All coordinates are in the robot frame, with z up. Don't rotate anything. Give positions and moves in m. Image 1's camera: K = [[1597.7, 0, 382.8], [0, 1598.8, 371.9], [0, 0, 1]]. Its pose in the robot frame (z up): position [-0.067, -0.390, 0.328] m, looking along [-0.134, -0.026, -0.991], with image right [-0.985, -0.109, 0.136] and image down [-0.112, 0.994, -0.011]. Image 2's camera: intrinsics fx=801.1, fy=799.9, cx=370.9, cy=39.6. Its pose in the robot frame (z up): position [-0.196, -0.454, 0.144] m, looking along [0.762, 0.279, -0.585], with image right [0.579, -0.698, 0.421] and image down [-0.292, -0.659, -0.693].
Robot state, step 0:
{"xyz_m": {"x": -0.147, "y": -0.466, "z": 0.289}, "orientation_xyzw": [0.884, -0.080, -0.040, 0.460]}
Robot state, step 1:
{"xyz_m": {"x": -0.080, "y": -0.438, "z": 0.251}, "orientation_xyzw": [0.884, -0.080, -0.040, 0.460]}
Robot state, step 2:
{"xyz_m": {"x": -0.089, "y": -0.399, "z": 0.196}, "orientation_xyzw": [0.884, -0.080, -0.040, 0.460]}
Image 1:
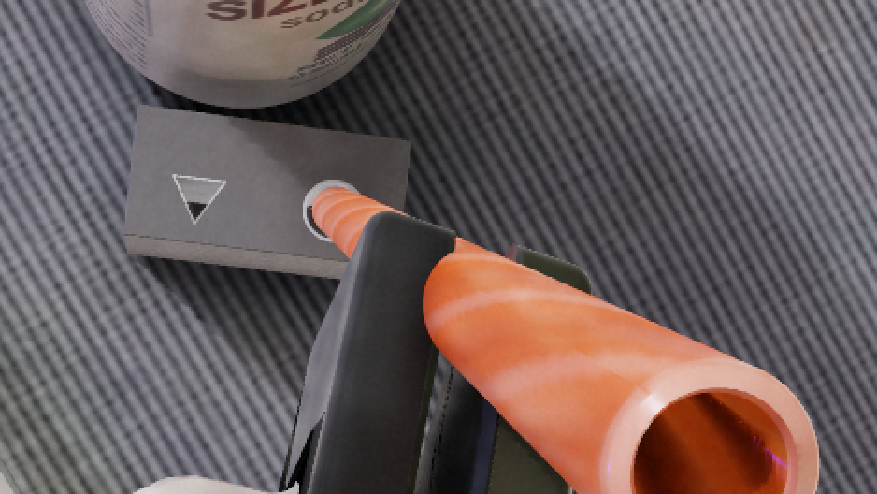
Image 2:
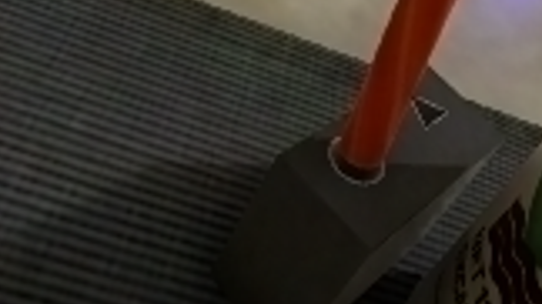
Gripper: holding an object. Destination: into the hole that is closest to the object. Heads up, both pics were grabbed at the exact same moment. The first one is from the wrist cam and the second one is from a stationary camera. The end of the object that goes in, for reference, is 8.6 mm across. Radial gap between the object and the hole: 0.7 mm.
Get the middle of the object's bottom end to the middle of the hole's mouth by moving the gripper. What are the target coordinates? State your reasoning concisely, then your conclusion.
Now at {"x": -0.089, "y": -0.399, "z": 0.196}
Move by {"x": 0.000, "y": 0.000, "z": -0.002}
x: -0.089 + 0.000 = -0.089
y: -0.399 + 0.000 = -0.399
z: 0.196 - 0.002 = 0.194
=> {"x": -0.089, "y": -0.399, "z": 0.194}
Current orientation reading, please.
[0.884, -0.080, -0.040, 0.460]
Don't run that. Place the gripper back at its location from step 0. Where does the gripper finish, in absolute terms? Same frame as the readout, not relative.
{"x": -0.147, "y": -0.466, "z": 0.289}
